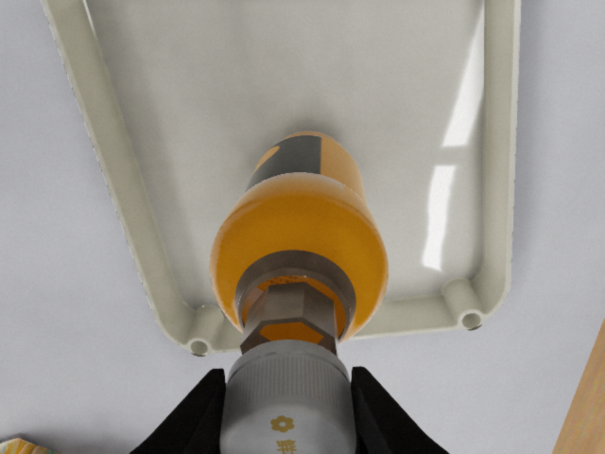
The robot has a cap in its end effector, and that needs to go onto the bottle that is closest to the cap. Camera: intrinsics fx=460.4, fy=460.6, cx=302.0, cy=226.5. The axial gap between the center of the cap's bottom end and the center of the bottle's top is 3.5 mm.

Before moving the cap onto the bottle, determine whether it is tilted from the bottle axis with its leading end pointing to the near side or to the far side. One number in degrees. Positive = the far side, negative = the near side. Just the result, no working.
-2.1
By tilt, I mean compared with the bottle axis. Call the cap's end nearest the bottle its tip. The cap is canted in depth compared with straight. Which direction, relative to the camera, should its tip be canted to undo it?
Away from the camera
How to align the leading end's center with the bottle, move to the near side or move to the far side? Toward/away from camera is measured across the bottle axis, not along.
near side
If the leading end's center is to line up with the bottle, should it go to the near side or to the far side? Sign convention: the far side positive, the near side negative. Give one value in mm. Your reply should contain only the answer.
-6.2
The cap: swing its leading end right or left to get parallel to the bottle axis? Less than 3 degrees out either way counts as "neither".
right
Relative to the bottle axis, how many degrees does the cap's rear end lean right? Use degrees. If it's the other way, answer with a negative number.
4.2
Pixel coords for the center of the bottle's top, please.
(289, 357)
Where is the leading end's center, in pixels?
(288, 385)
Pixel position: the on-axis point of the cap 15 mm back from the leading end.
(288, 437)
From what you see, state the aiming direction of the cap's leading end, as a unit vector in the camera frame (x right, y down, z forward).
[-0.02, -0.47, 0.88]
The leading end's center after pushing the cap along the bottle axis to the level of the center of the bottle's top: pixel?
(289, 376)
